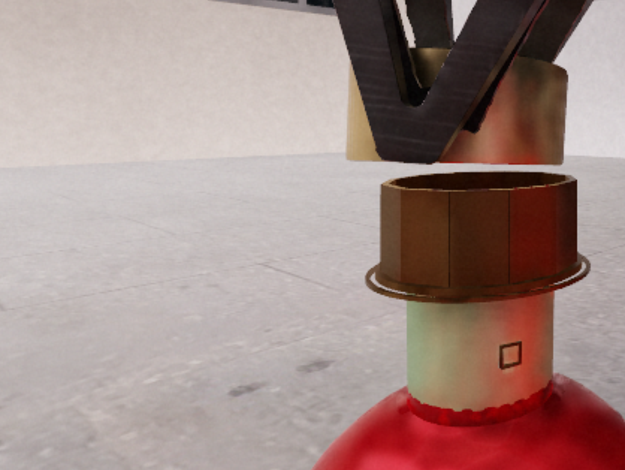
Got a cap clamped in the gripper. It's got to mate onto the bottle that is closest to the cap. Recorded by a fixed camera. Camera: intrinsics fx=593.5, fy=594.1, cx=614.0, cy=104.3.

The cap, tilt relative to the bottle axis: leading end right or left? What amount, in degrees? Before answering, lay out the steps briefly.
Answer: Leading end at x=459, y=163
10 mm back along its center line: x=461, y=119
If it were straight, that would be at x=458, y=119
The difference has a component of 2.1 px right
At about 4.5 px/mm, that's 2.1 / 4.5 = 0.5 mm
Its tail end leans asin(0.5 / 10) = 3° that way, so its leading end points left
=> left, 3 deg
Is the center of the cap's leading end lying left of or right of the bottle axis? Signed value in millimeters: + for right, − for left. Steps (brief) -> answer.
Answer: Leading end at x=459, y=163, bottle at x=482, y=178
Gap along the axis ≈ 3.2 mm
Pushed straight on, it lands at x=459, y=177
Its miss has a component of 23.4 px left
Scale that way ≈ 4.57 px/mm
Offset = 23.4 / 4.57 = 5.1 mm
=> -5.1
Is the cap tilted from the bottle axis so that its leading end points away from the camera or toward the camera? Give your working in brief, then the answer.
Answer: If it were straight, the cap would be seen about 86° from end-on
It's seen about 90° from end-on
Its tail end leans 90 - 86 = 4° away from the camera, so its leading end points toward the camera
=> toward
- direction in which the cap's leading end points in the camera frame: [-0.02, 0.99, -0.10]
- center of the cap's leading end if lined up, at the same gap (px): x=482, y=164
